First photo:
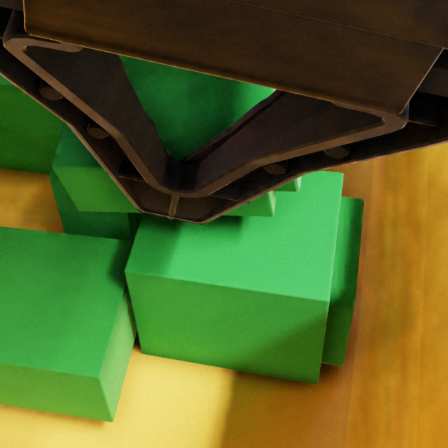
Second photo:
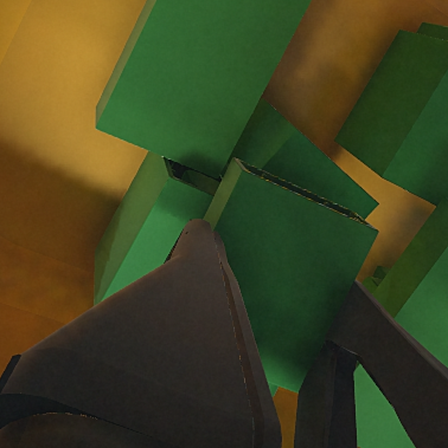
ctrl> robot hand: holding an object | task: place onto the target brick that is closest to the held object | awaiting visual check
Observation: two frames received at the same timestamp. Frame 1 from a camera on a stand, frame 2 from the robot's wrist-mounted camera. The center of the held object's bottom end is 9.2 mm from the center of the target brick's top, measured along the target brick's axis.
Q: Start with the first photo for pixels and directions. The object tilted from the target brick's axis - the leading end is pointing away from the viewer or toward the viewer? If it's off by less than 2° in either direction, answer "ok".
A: Away
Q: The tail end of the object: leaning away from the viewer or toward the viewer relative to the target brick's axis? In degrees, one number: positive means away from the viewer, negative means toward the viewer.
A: -8
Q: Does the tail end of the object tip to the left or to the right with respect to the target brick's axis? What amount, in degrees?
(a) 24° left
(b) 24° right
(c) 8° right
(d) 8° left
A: d
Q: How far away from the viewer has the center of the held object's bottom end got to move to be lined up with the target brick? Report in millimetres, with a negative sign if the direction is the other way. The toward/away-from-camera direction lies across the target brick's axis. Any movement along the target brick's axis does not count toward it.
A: -12.1
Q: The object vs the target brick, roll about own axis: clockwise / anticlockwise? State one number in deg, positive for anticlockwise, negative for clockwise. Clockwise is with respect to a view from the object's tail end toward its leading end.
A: +2
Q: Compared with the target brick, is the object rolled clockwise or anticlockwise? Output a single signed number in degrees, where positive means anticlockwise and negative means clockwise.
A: +2
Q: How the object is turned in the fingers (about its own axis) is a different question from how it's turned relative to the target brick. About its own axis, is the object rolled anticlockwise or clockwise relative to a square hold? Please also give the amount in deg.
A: 1° anticlockwise
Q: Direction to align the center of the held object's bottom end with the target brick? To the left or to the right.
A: Right
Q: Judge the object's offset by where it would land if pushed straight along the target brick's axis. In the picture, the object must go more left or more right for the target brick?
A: More right
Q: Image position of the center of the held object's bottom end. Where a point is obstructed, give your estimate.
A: x=185, y=146
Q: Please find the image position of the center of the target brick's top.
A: x=237, y=219
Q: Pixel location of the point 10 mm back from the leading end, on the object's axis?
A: x=174, y=115
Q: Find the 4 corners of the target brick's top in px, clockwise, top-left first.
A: x=161, y=151, x=345, y=171, x=330, y=302, x=122, y=271
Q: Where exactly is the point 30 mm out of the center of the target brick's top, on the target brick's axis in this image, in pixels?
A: x=235, y=106
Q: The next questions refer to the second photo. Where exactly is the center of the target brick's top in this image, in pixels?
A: x=191, y=269
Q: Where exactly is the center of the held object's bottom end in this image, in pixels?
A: x=258, y=259
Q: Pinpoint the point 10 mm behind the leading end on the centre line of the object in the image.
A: x=266, y=275
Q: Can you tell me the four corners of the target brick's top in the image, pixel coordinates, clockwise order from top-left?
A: x=169, y=175, x=285, y=225, x=210, y=352, x=91, y=315
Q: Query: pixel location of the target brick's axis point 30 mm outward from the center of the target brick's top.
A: x=215, y=348
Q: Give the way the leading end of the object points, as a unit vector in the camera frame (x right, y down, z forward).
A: [-0.18, -0.14, 0.97]
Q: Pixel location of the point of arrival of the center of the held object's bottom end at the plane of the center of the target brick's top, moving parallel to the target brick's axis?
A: x=248, y=241
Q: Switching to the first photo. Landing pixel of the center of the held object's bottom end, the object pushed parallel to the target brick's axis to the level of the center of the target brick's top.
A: x=188, y=177
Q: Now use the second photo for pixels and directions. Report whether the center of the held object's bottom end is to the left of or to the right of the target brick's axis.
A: Right
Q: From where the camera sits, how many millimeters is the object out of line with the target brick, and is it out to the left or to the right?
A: 15.4 mm, to the right
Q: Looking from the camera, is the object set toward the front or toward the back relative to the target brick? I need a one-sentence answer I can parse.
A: It is set toward the front.
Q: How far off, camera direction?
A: 0.8 mm too close to the camera.
